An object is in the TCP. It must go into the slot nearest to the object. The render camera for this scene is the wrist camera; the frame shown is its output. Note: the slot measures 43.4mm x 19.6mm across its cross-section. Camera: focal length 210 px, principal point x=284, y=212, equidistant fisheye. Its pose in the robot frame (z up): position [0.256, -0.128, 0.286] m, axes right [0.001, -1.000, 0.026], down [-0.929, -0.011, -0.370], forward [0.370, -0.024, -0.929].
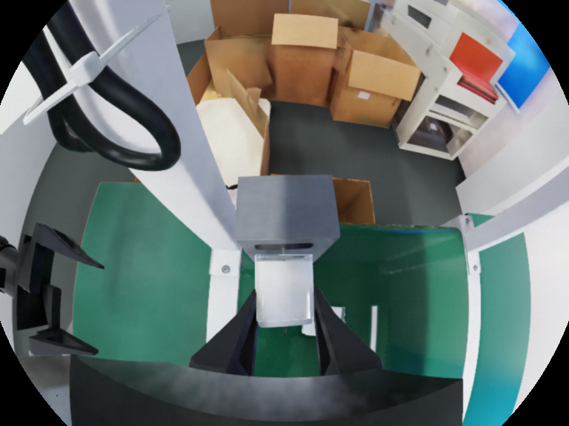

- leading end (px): x=283, y=247
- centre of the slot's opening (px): x=284, y=246
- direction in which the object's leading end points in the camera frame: [-0.02, -0.95, 0.32]
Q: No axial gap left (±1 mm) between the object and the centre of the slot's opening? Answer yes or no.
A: yes
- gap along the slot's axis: 0 mm
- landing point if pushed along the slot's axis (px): x=283, y=247
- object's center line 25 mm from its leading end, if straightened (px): x=284, y=281
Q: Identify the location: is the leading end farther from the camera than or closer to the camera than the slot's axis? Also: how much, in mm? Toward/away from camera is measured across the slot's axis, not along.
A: Unclear from this view: somewhere between 11 mm closer and 4 mm farther. A closer look or another angle would help.
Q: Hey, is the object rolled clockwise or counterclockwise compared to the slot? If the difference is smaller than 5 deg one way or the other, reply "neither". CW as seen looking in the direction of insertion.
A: clockwise
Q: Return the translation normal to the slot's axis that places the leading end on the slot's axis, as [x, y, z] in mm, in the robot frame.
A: [0.0, -0.4, 1.6]
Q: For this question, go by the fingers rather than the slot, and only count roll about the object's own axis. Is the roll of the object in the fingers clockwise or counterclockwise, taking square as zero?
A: clockwise
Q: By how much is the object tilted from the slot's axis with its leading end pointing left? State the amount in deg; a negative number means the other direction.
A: -1
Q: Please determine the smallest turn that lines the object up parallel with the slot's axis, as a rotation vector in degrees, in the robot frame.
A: [0, 3, 1]
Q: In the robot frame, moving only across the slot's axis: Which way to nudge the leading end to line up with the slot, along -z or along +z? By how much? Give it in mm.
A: Hard to tell from this view: probably between 9 mm -z and 6 mm +z. I'd look again from closer, or from another side.
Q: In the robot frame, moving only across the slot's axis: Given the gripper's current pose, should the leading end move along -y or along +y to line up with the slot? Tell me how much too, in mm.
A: 0 mm
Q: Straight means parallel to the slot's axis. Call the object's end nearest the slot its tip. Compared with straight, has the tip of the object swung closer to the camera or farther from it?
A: closer
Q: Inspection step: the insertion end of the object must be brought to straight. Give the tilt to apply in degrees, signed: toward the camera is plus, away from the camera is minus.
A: -3°
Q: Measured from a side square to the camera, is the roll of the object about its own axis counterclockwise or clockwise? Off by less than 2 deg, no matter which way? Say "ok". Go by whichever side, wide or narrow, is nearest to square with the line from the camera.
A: clockwise
